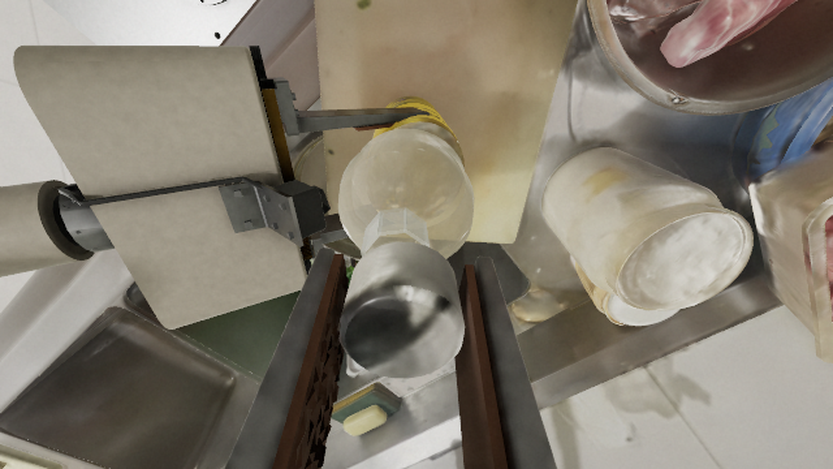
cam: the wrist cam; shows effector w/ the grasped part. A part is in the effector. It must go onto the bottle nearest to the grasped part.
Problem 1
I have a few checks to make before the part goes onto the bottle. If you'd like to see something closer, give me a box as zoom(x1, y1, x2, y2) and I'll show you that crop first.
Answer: zoom(310, 150, 510, 350)
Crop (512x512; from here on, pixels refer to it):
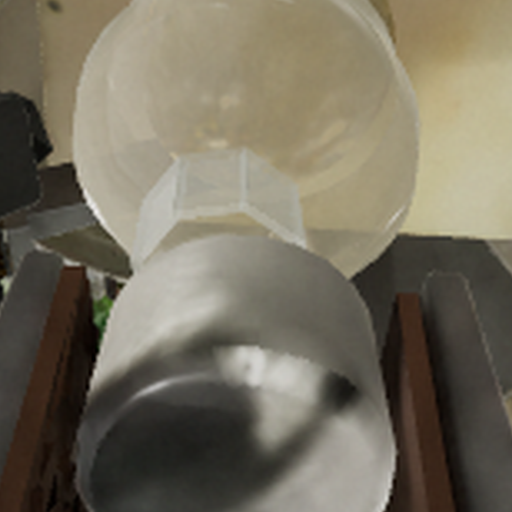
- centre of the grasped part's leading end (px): (240, 349)
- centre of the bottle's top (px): (221, 281)
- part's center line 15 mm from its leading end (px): (236, 450)
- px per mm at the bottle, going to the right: 7.5
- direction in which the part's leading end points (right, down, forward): [-0.01, -0.50, 0.87]
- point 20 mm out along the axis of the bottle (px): (217, 384)
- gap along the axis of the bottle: 18.0 mm
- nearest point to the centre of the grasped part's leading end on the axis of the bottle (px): (217, 372)
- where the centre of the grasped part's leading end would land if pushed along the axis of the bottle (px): (241, 260)
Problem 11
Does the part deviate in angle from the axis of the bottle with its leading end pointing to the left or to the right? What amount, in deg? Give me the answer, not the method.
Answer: 1° right
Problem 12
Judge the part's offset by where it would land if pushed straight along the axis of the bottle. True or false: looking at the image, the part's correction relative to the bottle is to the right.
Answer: False
